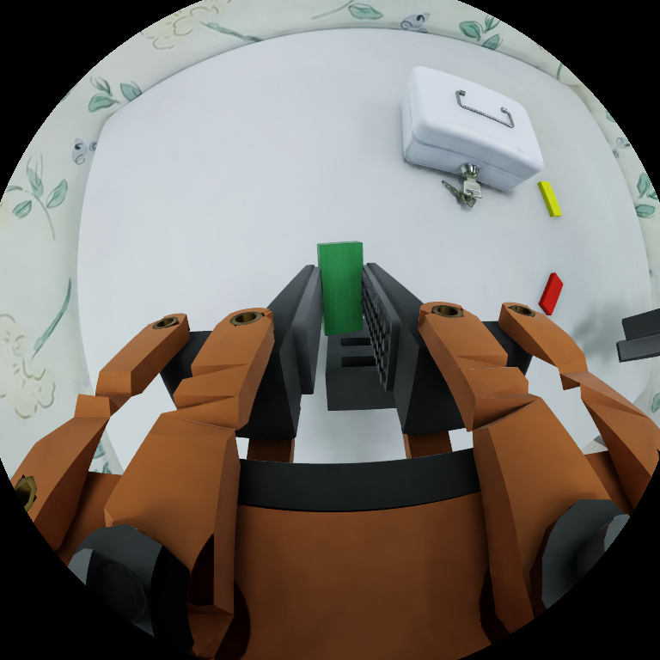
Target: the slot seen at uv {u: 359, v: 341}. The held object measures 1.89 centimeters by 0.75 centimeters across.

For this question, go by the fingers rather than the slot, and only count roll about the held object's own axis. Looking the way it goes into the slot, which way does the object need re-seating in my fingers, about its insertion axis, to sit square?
Clockwise
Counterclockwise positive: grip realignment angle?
-14.4°
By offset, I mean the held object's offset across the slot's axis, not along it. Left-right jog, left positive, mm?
-8.7 mm
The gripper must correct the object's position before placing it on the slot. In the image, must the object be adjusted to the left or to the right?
To the right
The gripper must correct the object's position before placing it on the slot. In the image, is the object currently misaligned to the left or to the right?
To the left
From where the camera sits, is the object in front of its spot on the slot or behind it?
in front
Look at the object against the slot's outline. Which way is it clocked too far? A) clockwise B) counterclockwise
B
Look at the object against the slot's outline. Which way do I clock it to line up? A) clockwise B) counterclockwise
A
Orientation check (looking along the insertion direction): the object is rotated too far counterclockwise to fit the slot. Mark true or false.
True
